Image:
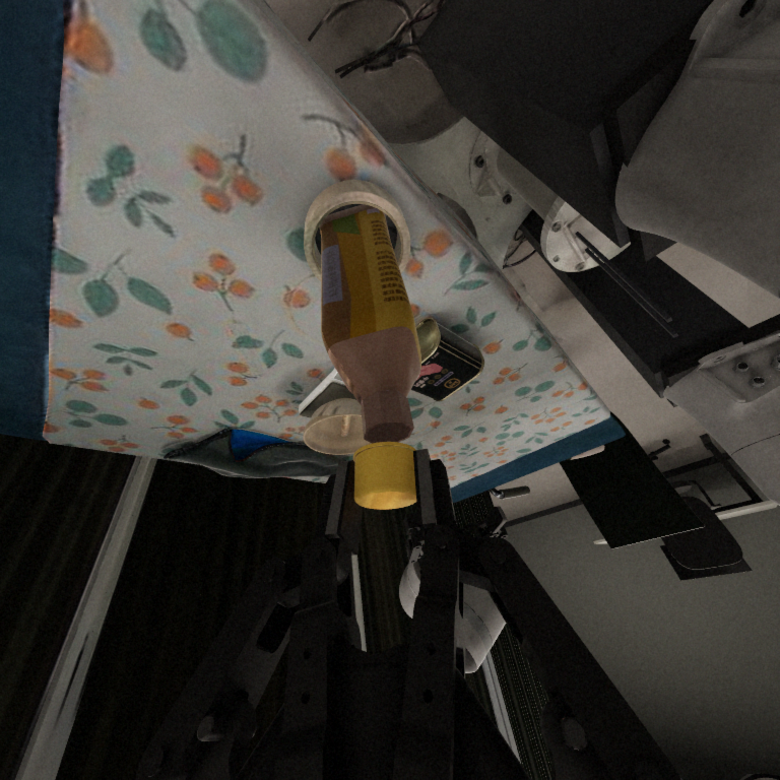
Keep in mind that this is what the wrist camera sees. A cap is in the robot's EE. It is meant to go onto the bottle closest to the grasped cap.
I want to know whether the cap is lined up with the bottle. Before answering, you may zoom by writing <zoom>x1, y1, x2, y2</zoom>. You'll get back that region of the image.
<zoom>330, 410, 450, 530</zoom>
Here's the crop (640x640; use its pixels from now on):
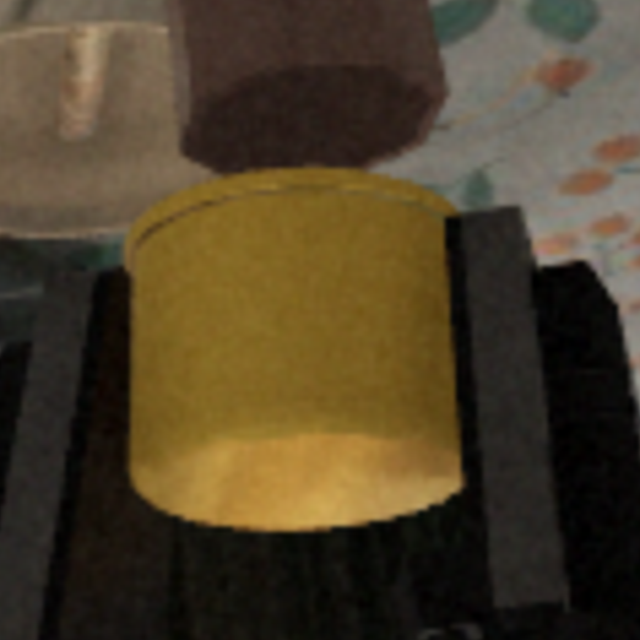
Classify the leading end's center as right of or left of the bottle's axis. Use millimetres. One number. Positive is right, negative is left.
-3.4
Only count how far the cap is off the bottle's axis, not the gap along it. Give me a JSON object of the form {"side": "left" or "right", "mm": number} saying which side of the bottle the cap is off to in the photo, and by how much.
{"side": "left", "mm": 3.4}
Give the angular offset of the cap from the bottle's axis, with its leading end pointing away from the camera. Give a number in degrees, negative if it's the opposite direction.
+1
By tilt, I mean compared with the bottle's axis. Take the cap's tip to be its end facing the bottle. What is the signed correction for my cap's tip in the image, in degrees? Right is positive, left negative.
-6°
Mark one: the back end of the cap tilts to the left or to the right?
left
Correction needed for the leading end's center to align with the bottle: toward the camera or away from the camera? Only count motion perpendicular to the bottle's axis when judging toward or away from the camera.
Toward
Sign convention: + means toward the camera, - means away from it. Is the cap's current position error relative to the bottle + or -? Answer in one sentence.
The error is -.
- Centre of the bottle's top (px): x=314, y=125
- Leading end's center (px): x=296, y=244
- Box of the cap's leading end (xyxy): [123, 165, 467, 310]
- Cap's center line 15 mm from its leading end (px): x=302, y=401
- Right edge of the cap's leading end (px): x=468, y=233
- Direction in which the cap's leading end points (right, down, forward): [-0.04, -0.80, 0.60]
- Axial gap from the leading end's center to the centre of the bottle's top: 10.4 mm
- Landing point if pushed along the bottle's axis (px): x=282, y=146
